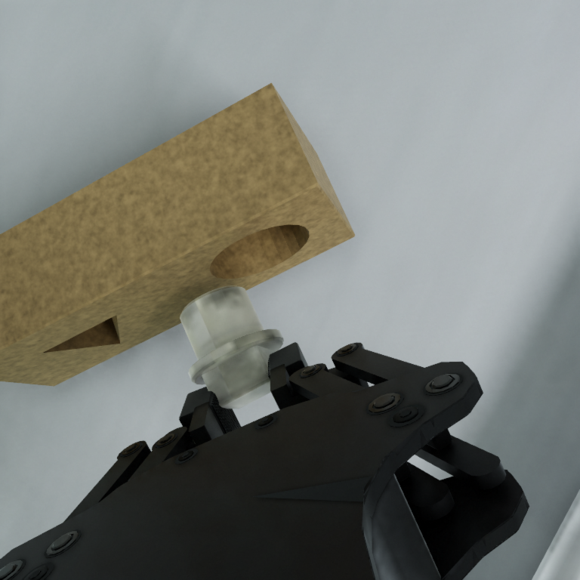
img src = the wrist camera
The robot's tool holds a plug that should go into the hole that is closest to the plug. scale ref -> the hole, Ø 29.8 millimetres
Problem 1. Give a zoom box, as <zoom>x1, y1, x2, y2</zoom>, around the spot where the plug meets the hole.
<zoom>40, 130, 390, 480</zoom>
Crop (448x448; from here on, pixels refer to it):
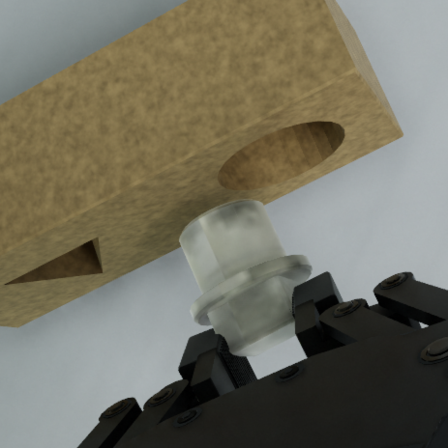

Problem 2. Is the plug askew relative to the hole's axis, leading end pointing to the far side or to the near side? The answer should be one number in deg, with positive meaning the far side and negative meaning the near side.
-1

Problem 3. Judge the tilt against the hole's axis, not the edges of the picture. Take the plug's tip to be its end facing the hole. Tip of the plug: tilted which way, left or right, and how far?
3° to the left

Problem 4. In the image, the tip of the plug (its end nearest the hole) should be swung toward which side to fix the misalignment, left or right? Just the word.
right
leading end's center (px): (220, 219)
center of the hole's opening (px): (282, 157)
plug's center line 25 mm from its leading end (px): (267, 324)
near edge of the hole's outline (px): (275, 131)
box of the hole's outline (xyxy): [217, 121, 345, 190]
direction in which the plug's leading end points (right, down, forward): [-0.43, -0.86, 0.28]
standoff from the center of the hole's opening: 8 mm
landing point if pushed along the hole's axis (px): (207, 185)
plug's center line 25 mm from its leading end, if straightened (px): (260, 327)
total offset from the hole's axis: 17 mm
